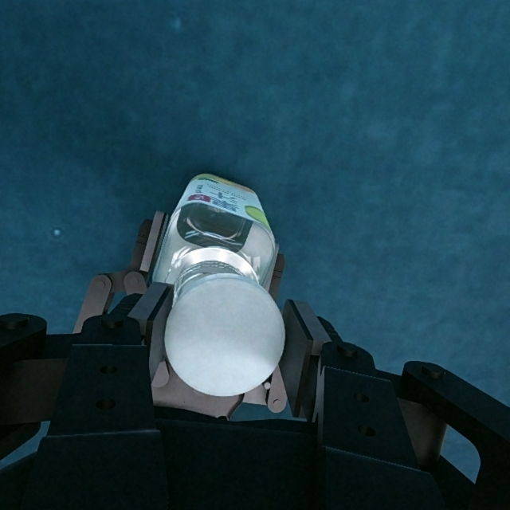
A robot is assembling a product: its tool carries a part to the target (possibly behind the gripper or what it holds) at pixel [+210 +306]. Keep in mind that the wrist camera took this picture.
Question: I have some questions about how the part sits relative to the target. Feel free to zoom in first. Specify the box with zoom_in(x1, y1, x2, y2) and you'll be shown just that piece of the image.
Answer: zoom_in(90, 170, 330, 410)
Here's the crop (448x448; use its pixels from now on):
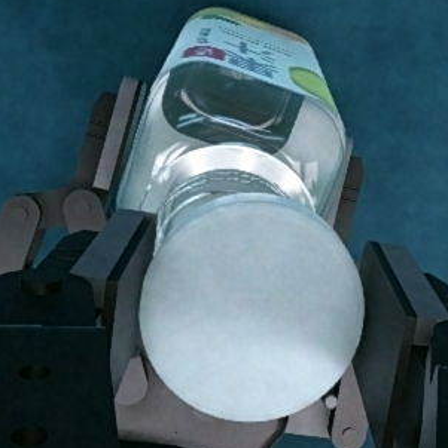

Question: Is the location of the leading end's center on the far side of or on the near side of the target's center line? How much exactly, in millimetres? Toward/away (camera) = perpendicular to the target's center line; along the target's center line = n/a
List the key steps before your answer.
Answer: Leading end at (252, 297), target at (225, 255)
Gap along the axis ≈ 31.8 mm
Pushed straight on, it lands at (252, 226)
Its miss has a component of 30.1 px to the near side
Scale that way ≈ 4.0 px/mm
Offset = 30.1 / 4.0 = 7.5 mm
Answer: Near side, 7.5 mm

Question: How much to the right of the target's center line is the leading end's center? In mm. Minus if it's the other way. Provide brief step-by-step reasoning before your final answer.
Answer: Leading end at (252, 297), target at (225, 255)
Gap along the axis ≈ 31.8 mm
Pushed straight on, it lands at (252, 226)
Its miss has a component of 25.7 px right
Scale that way ≈ 4.43 px/mm
Offset = 25.7 / 4.43 = 5.8 mm
Answer: +5.8

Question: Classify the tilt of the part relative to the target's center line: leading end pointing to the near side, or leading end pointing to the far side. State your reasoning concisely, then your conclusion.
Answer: If it were straight, the part would be seen about 30° from end-on
It's seen about 14° from end-on
Its back end leans 30 - 14 = 16° to the near side, so its leading end points to the far side
Answer: Far side

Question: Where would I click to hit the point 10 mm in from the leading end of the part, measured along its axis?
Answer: (253, 310)

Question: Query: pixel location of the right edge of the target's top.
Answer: (296, 257)

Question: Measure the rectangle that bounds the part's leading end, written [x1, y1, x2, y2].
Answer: [145, 192, 356, 400]

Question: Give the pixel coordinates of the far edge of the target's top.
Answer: (223, 317)

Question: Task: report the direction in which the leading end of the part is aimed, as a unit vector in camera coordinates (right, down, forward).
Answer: [-0.09, -0.05, 0.99]

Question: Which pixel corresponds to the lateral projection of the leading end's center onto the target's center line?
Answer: (219, 331)

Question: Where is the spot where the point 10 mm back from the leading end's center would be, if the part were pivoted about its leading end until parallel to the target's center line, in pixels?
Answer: (252, 326)
